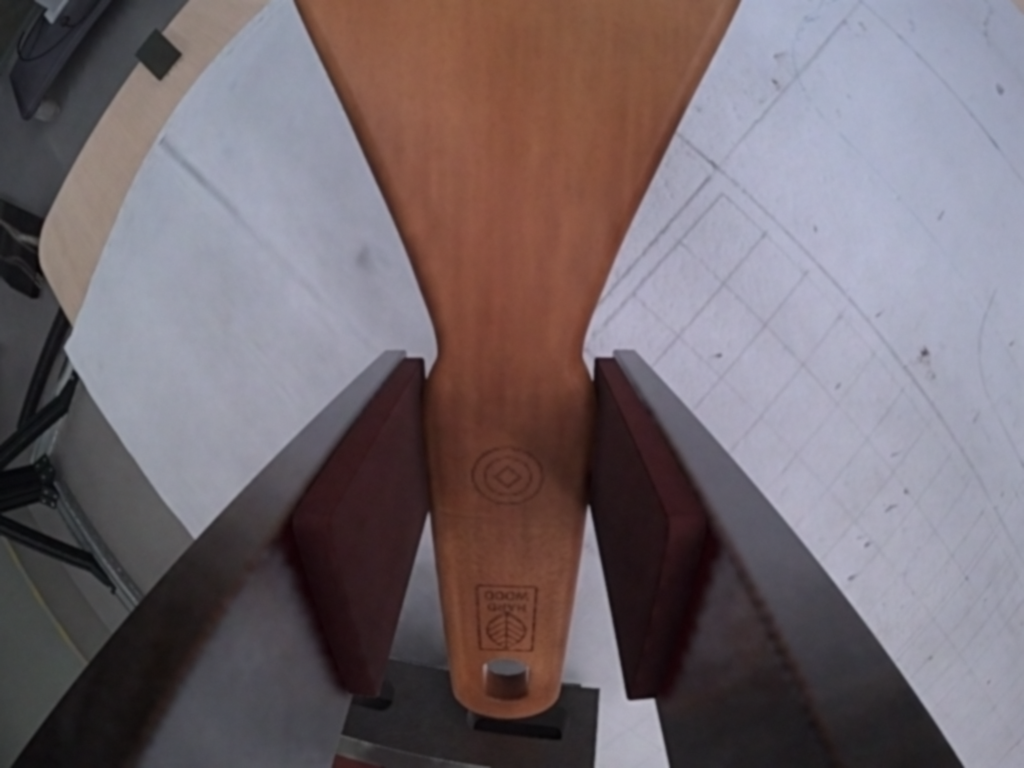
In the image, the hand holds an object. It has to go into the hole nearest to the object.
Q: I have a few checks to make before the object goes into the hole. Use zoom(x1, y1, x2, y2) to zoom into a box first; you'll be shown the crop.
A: zoom(330, 358, 740, 768)
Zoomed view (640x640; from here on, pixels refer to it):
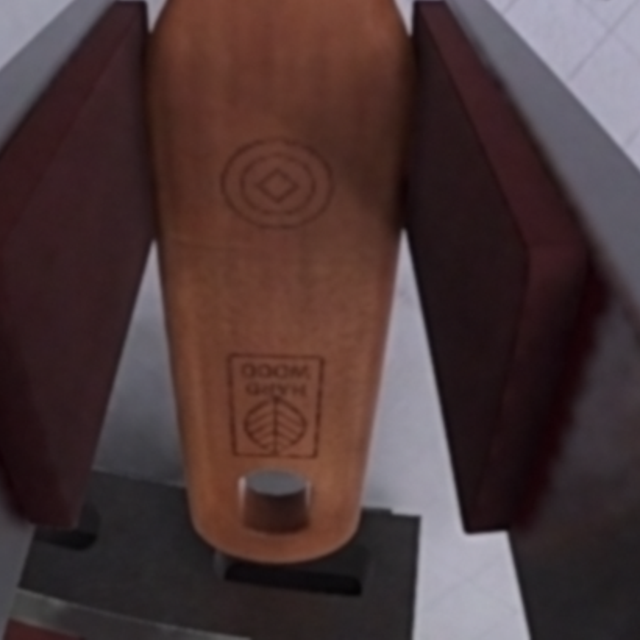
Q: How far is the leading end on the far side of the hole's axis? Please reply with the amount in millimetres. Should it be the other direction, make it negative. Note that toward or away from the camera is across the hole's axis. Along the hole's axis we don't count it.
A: 2.2
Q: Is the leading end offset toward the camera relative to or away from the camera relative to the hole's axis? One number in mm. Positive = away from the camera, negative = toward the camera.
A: 2.2
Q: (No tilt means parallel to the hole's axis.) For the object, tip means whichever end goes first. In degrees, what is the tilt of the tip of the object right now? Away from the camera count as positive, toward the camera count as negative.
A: -10°
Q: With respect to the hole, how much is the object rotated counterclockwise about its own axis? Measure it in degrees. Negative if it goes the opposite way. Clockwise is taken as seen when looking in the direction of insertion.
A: 6
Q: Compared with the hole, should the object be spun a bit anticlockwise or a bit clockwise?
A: clockwise
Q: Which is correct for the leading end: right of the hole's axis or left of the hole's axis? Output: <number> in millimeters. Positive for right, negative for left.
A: -3.3
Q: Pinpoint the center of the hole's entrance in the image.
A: (294, 563)
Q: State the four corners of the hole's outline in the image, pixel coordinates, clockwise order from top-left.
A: (220, 527), (375, 546), (370, 598), (210, 578)
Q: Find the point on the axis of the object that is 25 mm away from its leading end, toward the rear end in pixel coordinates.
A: (275, 467)
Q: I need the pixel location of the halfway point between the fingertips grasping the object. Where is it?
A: (280, 108)
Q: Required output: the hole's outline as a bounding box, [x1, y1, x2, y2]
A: [210, 527, 375, 598]
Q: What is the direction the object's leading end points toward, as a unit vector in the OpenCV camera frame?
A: [-0.01, 0.90, 0.43]
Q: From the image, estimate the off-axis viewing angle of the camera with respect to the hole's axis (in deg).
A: 16
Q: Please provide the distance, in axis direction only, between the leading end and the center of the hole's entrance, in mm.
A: 3.2
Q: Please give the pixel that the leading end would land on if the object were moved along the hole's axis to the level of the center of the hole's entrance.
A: (274, 551)
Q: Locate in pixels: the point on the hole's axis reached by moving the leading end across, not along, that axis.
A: (294, 558)
